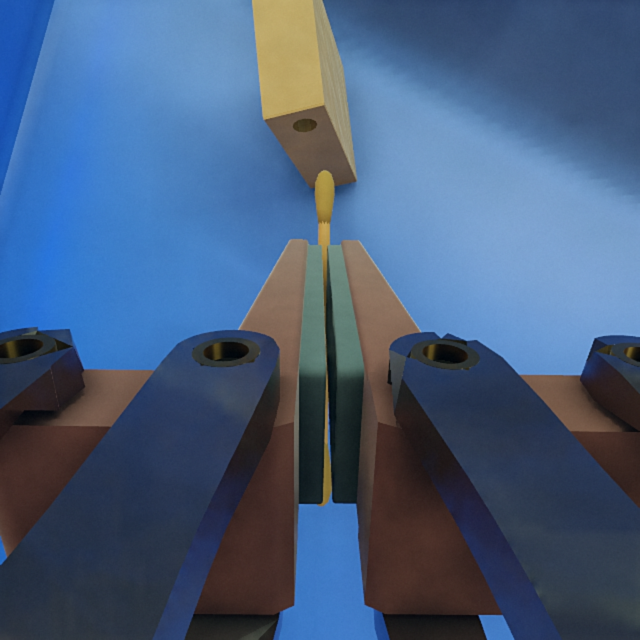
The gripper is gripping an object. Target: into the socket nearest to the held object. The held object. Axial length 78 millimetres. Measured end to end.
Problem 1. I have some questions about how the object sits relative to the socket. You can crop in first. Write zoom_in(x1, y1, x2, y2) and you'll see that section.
zoom_in(220, 60, 430, 270)
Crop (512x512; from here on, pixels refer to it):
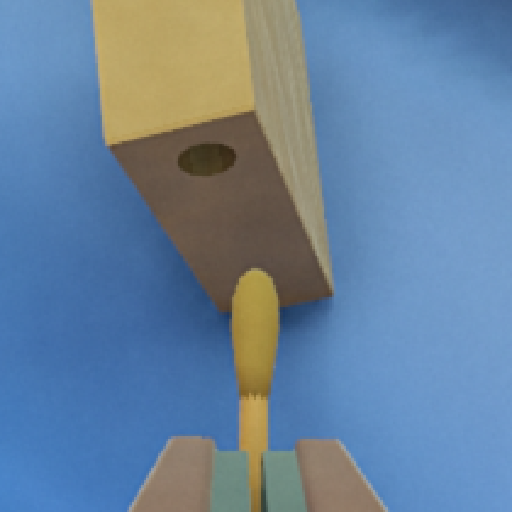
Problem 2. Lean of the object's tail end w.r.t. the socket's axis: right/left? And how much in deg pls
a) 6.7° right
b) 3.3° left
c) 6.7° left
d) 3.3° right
c
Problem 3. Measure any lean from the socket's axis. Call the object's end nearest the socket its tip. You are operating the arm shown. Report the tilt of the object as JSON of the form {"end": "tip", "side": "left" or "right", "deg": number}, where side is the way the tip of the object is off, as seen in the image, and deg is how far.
{"end": "tip", "side": "right", "deg": 6.7}
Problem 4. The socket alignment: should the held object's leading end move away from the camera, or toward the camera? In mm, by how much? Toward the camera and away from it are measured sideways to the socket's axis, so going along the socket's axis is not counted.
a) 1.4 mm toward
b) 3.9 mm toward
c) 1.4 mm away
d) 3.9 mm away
c
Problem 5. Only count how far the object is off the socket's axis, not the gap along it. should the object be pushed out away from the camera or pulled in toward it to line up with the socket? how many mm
pushed out away from the camera, 1.4 mm
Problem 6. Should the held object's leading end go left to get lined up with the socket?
Yes
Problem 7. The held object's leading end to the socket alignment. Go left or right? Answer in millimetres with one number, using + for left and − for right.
3.6
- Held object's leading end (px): [255, 272]
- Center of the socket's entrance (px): [207, 159]
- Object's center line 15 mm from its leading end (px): [254, 416]
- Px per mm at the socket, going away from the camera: 5.3
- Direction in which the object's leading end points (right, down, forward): [0.01, -0.99, 0.15]
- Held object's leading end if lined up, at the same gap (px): [220, 282]
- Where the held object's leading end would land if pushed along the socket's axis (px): [241, 147]
